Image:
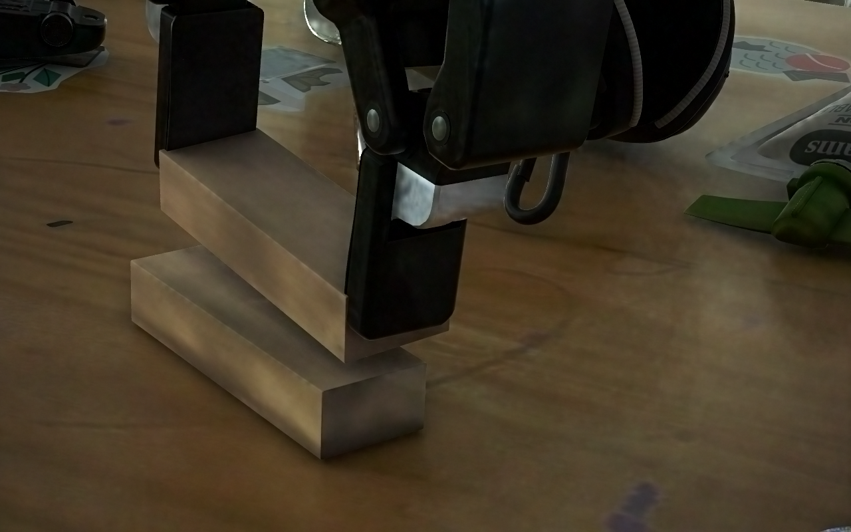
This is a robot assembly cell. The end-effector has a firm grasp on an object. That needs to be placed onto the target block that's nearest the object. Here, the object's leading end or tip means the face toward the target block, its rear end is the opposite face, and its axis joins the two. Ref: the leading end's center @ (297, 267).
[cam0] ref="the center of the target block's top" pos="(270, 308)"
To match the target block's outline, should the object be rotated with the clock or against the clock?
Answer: against

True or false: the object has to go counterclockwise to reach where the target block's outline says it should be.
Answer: True.

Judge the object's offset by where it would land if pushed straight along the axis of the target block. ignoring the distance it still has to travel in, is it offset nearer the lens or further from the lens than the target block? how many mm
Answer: further from the lens, 6.8 mm

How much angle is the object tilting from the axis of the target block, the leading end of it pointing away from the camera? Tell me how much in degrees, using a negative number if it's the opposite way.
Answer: 6

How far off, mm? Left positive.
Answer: -5.3 mm

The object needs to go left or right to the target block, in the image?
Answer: Left

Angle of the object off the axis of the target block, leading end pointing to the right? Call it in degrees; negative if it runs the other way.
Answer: 1

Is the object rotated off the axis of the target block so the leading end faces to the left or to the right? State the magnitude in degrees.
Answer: 1° right

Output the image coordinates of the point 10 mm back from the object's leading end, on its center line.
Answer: (297, 224)

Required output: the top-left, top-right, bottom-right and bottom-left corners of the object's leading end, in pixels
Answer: (160, 210), (257, 185), (449, 331), (344, 364)

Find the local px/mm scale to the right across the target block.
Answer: 4.9

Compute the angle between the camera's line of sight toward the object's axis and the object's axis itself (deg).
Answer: 62

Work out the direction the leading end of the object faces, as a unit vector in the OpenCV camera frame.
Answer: [-0.04, 0.88, 0.47]

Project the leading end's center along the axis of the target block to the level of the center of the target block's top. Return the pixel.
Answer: (296, 295)

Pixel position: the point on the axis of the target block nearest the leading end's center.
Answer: (271, 279)

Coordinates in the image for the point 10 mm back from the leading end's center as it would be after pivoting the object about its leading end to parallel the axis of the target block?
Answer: (298, 222)
